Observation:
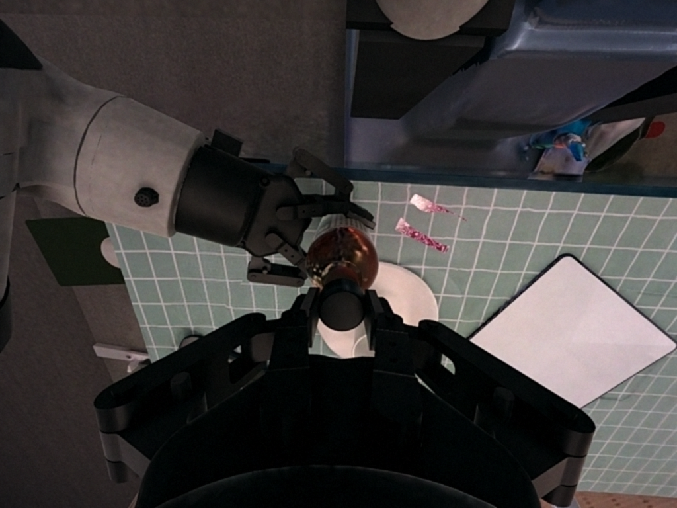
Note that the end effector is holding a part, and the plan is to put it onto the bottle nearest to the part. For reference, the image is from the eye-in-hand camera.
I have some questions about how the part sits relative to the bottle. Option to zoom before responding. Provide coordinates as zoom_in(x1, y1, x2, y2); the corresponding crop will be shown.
zoom_in(290, 260, 390, 360)
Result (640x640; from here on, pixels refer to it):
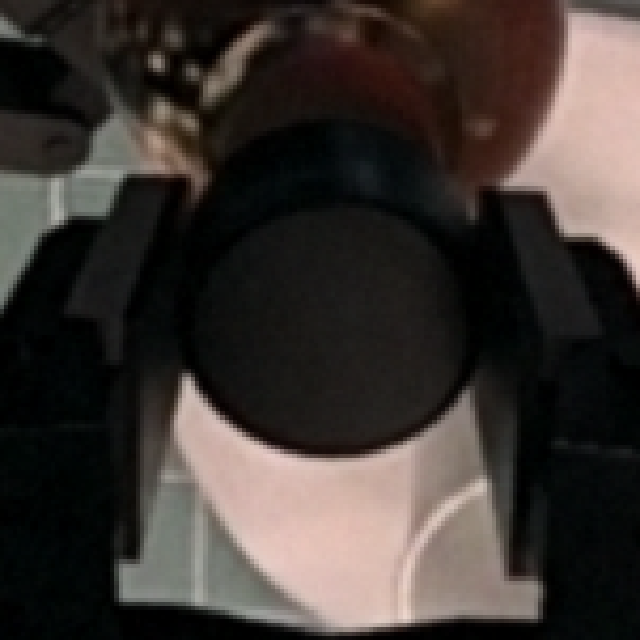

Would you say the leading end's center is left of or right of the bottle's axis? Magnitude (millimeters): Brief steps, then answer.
Leading end at [331, 250], bottle at [327, 193]
Gap along the axis ≈ 3.4 mm
Pushed straight on, it lands at [331, 233]
Its miss has a component of 4.4 px right
Scale that way ≈ 9.27 px/mm
Offset = 4.4 / 9.27 = 0.5 mm
Answer: 0.5 mm right

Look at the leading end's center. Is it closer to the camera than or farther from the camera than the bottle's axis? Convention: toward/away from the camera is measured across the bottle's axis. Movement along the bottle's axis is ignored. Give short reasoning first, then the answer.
Leading end at [331, 250], bottle at [327, 193]
Gap along the axis ≈ 3.4 mm
Pushed straight on, it lands at [331, 233]
Its miss has a component of 39.6 px farther from the camera
Scale that way ≈ 8.1 px/mm
Offset = 39.6 / 8.1 = 4.9 mm
Answer: Farther
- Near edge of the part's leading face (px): [334, 117]
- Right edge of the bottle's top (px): [445, 197]
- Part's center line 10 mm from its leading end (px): [330, 298]
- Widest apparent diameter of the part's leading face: 288 px
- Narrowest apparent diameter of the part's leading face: 257 px
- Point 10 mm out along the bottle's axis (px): [326, 243]
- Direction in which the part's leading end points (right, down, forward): [0.02, -0.30, 0.95]
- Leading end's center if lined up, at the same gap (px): [327, 210]
